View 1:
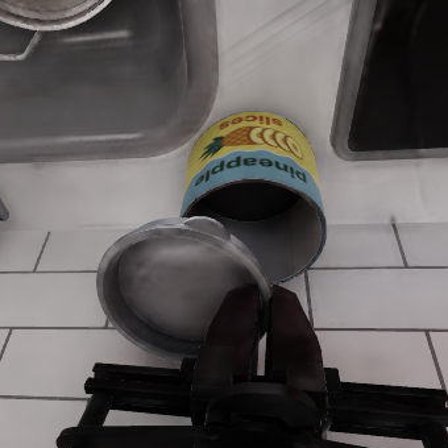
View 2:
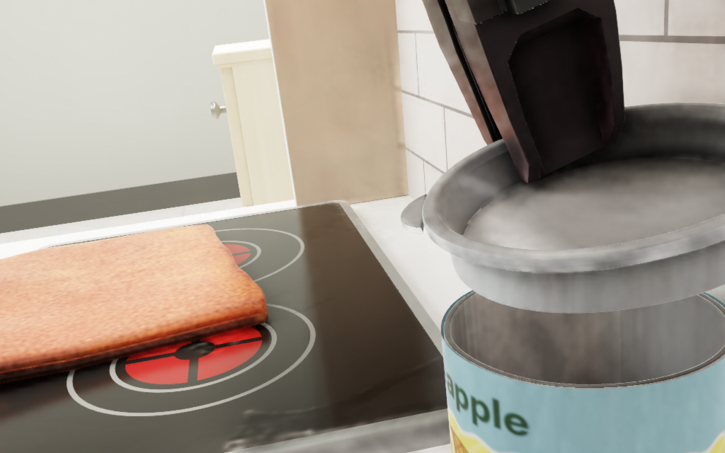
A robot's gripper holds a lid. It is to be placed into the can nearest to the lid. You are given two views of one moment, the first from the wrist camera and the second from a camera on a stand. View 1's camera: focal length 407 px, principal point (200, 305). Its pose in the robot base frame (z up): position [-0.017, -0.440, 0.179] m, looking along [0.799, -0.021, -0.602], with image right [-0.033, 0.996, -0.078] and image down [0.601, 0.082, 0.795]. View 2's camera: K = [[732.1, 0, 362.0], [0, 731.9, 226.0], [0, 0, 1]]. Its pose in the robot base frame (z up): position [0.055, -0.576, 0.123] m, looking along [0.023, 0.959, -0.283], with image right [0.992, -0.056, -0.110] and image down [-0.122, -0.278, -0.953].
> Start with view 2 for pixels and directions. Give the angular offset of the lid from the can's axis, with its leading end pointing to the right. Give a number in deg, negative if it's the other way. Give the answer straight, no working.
+7.6
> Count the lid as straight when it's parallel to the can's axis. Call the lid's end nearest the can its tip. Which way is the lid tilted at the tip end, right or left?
Right
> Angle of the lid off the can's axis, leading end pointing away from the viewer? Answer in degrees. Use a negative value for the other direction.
+9.1
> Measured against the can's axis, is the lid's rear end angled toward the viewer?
yes
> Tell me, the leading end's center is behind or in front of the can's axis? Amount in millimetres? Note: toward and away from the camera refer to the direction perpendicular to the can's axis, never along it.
in front, 23.3 mm
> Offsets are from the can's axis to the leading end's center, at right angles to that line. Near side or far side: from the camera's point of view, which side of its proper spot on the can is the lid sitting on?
Near side
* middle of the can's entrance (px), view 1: (249, 241)
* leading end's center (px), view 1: (187, 285)
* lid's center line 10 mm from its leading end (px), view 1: (182, 302)
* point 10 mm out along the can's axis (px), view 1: (249, 258)
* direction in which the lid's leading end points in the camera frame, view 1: [0.17, -0.66, 0.73]
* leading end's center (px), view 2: (609, 226)
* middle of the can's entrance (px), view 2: (581, 319)
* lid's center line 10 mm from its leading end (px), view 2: (601, 178)
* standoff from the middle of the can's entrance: 29.4 mm
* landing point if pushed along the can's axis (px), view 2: (611, 369)
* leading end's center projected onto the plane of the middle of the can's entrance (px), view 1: (194, 232)
